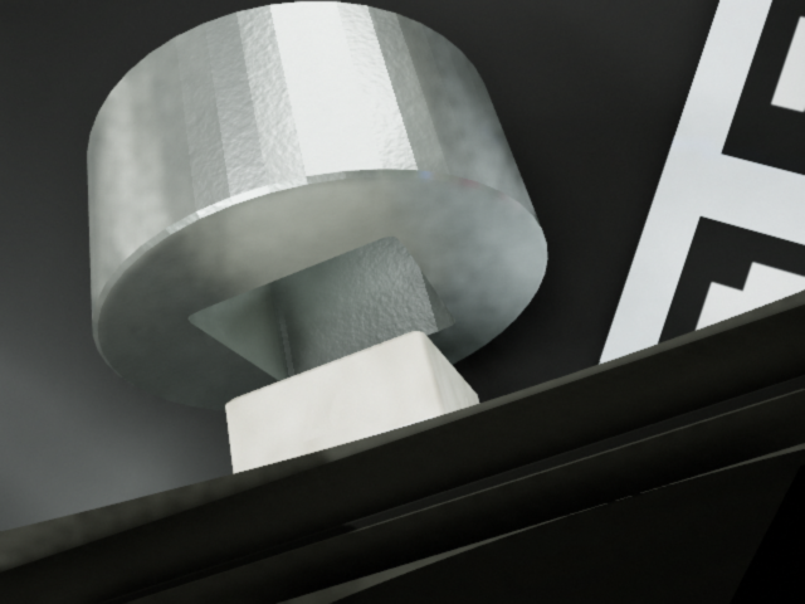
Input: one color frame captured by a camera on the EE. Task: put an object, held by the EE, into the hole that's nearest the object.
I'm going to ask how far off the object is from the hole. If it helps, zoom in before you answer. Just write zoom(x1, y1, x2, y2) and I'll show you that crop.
zoom(150, 80, 600, 530)
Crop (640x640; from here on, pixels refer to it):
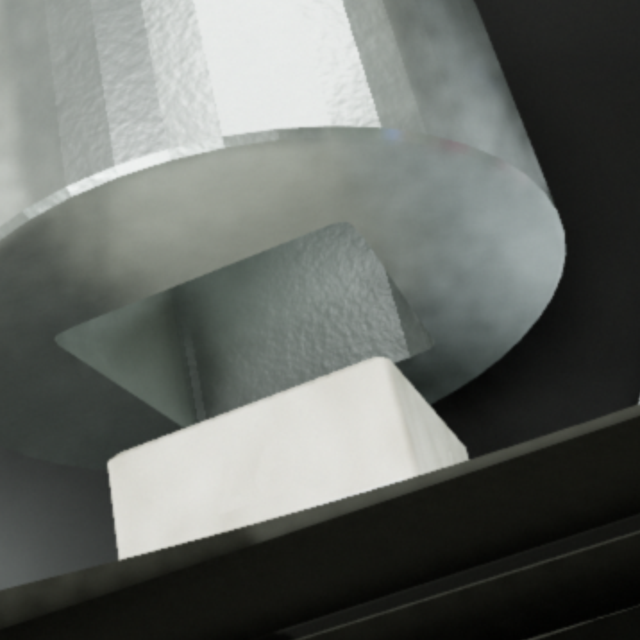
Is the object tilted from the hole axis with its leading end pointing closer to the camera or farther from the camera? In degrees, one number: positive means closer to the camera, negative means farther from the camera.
-0.3
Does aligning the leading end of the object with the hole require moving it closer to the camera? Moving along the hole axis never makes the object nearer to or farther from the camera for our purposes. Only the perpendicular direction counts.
Yes
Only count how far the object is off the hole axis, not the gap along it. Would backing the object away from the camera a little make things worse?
Yes
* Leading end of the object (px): [300, 449]
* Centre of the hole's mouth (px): [261, 342]
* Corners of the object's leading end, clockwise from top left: [103, 455], [385, 349], [465, 443], [236, 524]
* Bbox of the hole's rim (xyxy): [46, 216, 438, 435]
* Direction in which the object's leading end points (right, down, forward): [-0.22, -0.85, 0.48]
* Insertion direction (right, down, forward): [-0.23, -0.85, 0.48]
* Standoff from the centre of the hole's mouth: 12.4 mm
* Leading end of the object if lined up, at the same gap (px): [282, 444]
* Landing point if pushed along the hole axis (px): [278, 348]
